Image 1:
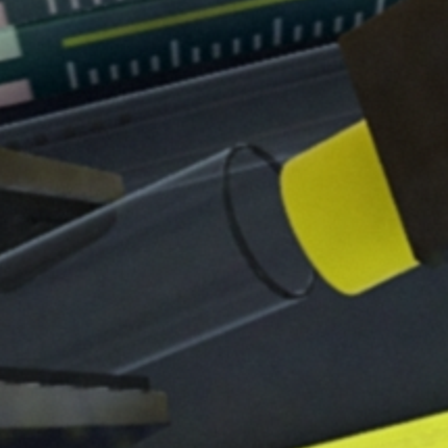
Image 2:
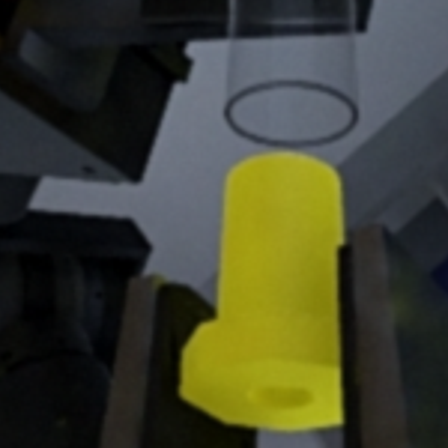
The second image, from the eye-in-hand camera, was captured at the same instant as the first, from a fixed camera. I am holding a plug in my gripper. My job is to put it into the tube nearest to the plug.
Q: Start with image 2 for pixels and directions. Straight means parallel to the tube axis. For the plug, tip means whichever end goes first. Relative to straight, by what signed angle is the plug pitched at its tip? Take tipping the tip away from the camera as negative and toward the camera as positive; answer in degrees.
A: -5.9°
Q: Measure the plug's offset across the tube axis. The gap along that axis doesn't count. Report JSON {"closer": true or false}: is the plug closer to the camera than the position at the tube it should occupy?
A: {"closer": false}
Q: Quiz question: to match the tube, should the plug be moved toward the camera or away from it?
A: Toward it
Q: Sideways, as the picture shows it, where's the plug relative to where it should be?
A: Too far left
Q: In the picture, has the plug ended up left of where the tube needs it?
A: Yes
